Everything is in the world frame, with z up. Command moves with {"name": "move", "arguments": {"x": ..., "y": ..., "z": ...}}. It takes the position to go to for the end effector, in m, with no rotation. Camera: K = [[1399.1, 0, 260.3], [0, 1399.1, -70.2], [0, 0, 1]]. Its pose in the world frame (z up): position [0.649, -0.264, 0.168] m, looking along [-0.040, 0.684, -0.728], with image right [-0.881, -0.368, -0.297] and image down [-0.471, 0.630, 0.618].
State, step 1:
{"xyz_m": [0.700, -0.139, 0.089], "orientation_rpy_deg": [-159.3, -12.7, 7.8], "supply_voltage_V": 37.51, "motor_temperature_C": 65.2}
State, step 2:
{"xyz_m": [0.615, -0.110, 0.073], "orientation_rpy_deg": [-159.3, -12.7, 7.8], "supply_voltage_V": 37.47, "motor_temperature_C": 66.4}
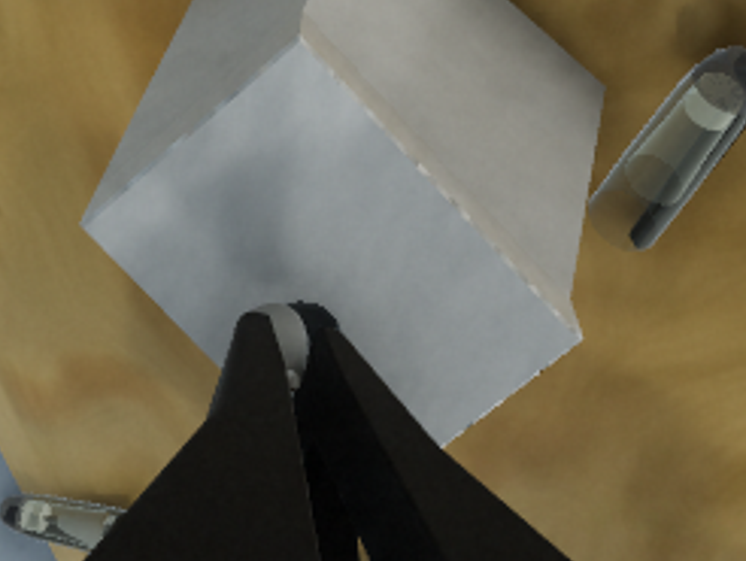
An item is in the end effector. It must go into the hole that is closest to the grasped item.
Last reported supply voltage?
37.47 V

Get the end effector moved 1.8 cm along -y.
{"name": "move", "arguments": {"x": 0.615, "y": -0.128, "z": 0.073}}

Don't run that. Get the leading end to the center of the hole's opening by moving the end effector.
{"name": "move", "arguments": {"x": 0.610, "y": -0.106, "z": 0.069}}
